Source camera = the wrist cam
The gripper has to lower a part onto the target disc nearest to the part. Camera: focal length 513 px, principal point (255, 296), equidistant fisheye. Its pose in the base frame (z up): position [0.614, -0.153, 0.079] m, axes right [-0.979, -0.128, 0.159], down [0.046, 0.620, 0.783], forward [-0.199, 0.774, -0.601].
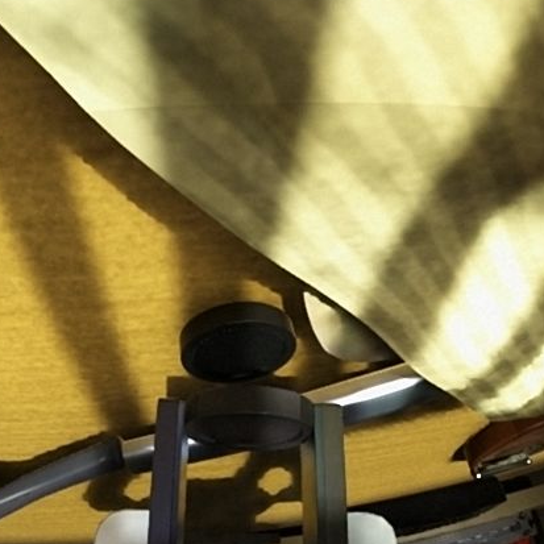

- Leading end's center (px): (249, 409)
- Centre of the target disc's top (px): (239, 355)
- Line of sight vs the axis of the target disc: 59 degrees
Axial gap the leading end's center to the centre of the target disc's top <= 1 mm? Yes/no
No
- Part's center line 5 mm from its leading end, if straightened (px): (252, 427)
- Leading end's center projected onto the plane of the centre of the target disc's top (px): (238, 344)
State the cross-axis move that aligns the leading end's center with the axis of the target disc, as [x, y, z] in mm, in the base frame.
[-0.8, 5.8, 0.0]
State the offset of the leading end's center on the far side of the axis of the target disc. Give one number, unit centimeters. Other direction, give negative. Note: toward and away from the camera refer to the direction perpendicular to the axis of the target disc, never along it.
-0.6
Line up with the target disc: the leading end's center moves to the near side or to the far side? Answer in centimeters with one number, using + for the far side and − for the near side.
0.6
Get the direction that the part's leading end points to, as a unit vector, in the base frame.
[-0.16, -0.12, -0.98]
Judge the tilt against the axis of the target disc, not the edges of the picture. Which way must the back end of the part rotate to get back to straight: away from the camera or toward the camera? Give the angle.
Toward the camera, 5°
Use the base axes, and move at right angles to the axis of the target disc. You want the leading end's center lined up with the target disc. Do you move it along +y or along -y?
+y
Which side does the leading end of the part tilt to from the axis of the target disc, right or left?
Right
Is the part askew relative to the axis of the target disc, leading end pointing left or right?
Right
